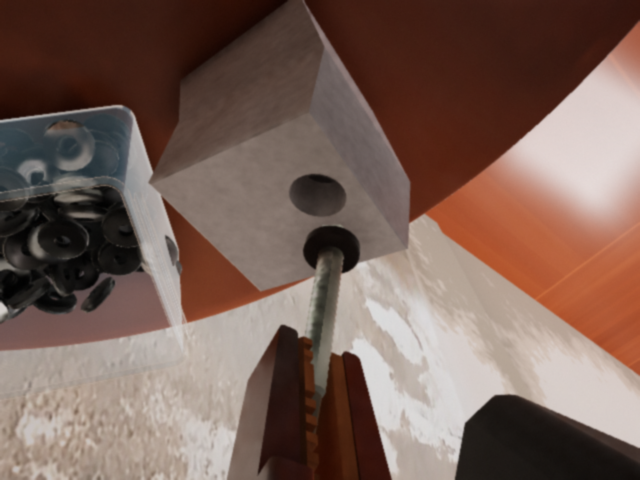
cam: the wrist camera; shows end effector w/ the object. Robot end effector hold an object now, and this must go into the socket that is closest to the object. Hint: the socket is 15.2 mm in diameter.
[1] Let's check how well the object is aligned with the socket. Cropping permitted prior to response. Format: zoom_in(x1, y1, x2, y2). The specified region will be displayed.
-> zoom_in(210, 80, 560, 430)
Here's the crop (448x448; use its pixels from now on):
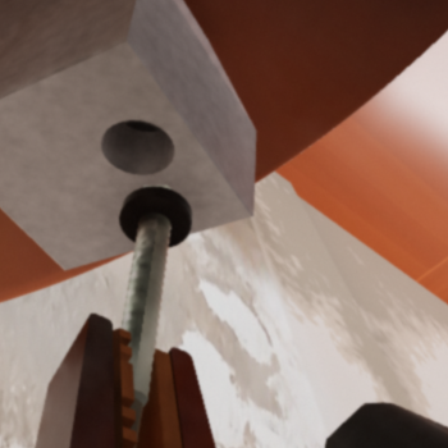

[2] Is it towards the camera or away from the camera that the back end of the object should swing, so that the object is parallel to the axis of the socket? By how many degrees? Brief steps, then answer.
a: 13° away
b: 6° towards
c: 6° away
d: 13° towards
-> Leading end at (158, 200)
30 mm back along its center line: (140, 320)
If it were straight, that would be at (138, 330)
The difference has a component of 9.6 px towards the camera
At about 3.23 px/mm, that's 9.6 / 3.23 = 3.0 mm
Its back end leans asin(3.0 / 30) = 6° that way, so its leading end points away from the camera
Answer: c

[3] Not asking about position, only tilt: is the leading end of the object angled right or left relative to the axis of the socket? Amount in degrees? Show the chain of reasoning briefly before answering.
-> Leading end at (158, 200)
30 mm back along its center line: (140, 320)
If it were straight, that would be at (138, 330)
The difference has a component of 0.1 px right
At about 5.99 px/mm, that's 0.1 / 5.99 = 0.0 mm
Its back end leans asin(0.0 / 30) = 0° that way
Answer: 0°

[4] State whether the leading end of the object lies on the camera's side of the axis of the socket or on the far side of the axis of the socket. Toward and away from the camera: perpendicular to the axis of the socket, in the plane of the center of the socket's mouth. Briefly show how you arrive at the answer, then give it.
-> Leading end at (158, 200), socket at (137, 148)
Gap along the axis ≈ 11.5 mm
Pushed straight in, it lands at (164, 159)
Its miss has a component of 6.2 px away from the camera
Scale that way ≈ 3.49 px/mm
Offset = 6.2 / 3.49 = 1.8 mm
Answer: Far side
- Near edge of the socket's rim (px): (141, 120)
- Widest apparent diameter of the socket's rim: 75 px
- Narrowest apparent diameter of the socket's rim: 54 px
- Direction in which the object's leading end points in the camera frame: [0.12, -0.67, 0.73]
